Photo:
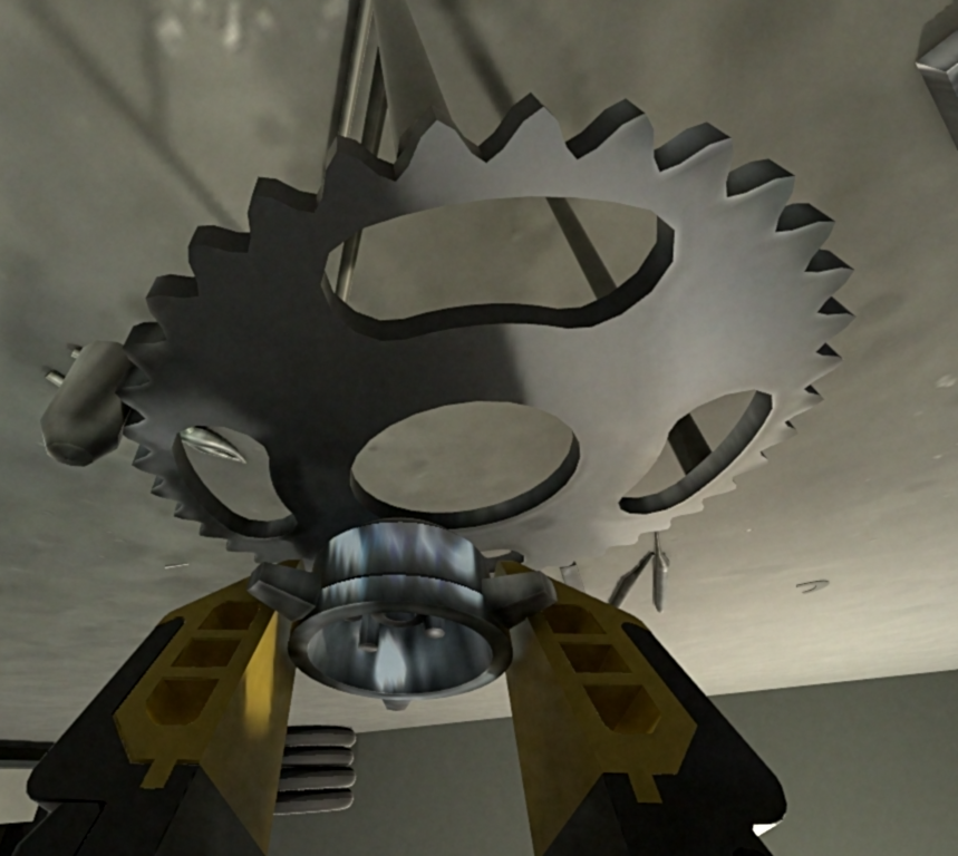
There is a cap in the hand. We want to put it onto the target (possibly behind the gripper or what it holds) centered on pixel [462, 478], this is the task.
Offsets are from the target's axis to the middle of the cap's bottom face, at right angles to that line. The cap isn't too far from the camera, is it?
Yes, it is.
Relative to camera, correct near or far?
Near
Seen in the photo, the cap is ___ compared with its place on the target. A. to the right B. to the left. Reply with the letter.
B
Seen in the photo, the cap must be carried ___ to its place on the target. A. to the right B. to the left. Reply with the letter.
A
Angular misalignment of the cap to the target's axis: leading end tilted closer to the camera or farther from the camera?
Farther
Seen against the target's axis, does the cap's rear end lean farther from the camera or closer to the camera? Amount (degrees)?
Closer, 11°
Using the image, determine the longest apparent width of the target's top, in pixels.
745 px
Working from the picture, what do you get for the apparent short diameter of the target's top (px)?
456 px
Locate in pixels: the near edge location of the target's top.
(466, 115)
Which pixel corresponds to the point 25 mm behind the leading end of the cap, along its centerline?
(399, 643)
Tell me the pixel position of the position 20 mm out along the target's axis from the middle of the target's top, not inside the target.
(476, 552)
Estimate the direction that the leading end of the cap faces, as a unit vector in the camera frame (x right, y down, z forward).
[0.04, -0.64, 0.77]
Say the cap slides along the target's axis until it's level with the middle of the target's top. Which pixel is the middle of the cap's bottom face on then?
(399, 538)
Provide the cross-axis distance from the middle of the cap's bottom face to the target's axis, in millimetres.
37.2 mm
